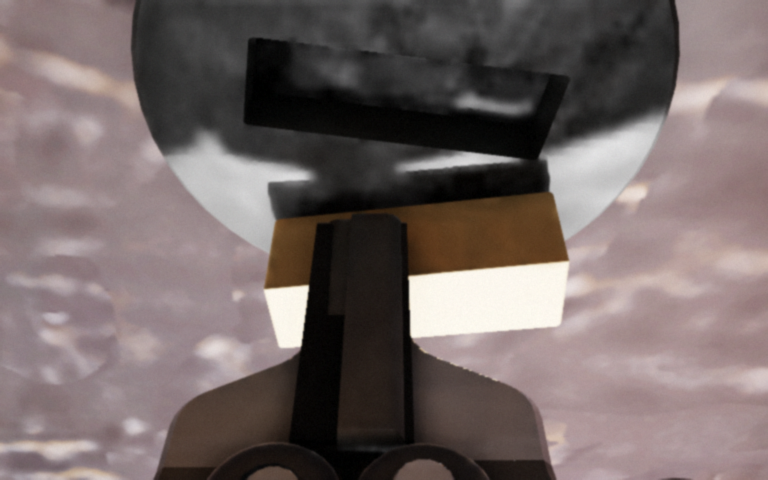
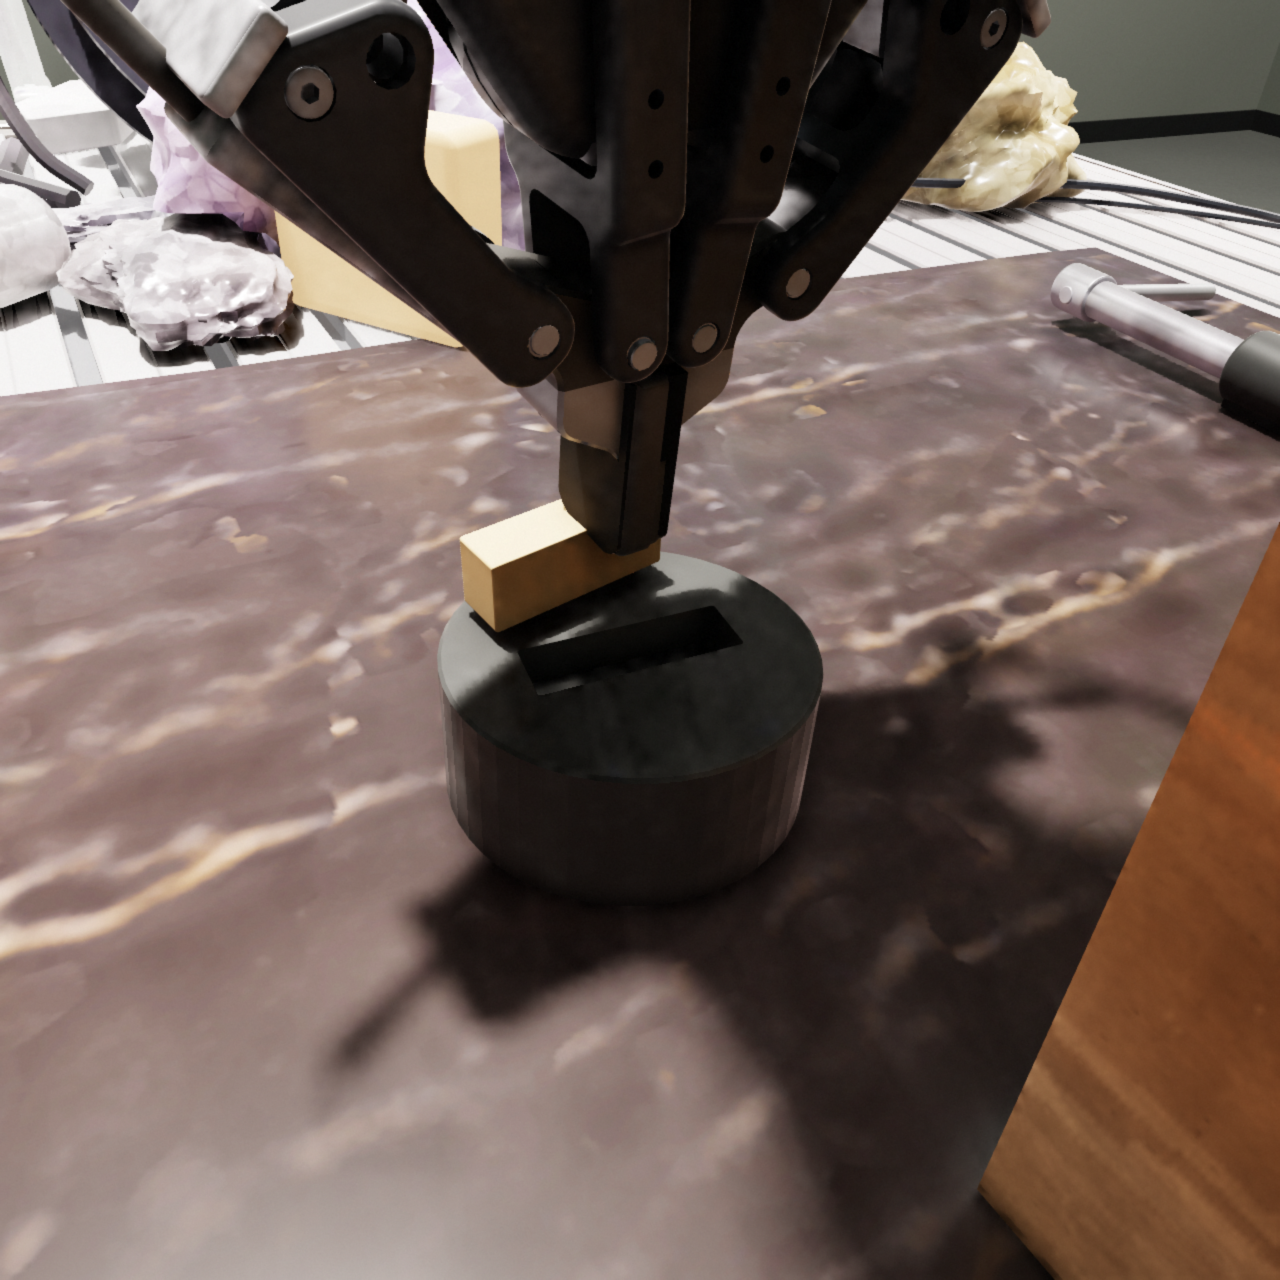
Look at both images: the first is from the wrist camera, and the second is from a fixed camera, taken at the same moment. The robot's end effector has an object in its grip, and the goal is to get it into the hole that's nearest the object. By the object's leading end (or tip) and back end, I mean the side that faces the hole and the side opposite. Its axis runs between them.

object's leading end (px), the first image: (414, 236)
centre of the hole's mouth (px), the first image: (402, 101)
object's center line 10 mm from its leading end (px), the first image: (415, 283)
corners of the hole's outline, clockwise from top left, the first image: (244, 33), (571, 76), (543, 161), (243, 124)
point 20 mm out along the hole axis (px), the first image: (399, 193)
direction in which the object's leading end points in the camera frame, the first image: [0.01, -0.67, 0.74]
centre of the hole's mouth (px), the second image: (631, 647)
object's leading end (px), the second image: (565, 581)
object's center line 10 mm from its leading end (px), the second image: (564, 538)
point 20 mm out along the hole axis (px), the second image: (636, 559)
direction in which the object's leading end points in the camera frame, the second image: [-0.03, 0.80, 0.60]
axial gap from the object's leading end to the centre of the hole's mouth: 3 mm
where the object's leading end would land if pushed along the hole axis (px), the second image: (565, 593)
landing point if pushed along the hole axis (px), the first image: (414, 223)

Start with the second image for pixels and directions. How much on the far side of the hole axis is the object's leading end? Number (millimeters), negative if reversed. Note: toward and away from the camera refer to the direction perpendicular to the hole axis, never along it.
18

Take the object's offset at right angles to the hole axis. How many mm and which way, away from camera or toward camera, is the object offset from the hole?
18 mm away from the camera.

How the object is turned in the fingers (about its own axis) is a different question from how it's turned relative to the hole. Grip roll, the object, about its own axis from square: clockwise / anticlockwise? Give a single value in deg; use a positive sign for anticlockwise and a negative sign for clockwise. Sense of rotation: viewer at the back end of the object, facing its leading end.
7

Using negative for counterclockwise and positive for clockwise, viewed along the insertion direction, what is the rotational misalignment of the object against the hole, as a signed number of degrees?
-15°

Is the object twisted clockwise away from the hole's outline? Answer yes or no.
No

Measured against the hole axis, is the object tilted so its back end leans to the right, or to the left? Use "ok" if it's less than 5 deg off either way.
ok

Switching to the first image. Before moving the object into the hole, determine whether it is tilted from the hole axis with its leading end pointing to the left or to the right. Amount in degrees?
left, 1 deg

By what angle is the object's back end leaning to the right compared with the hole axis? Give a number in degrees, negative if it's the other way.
1
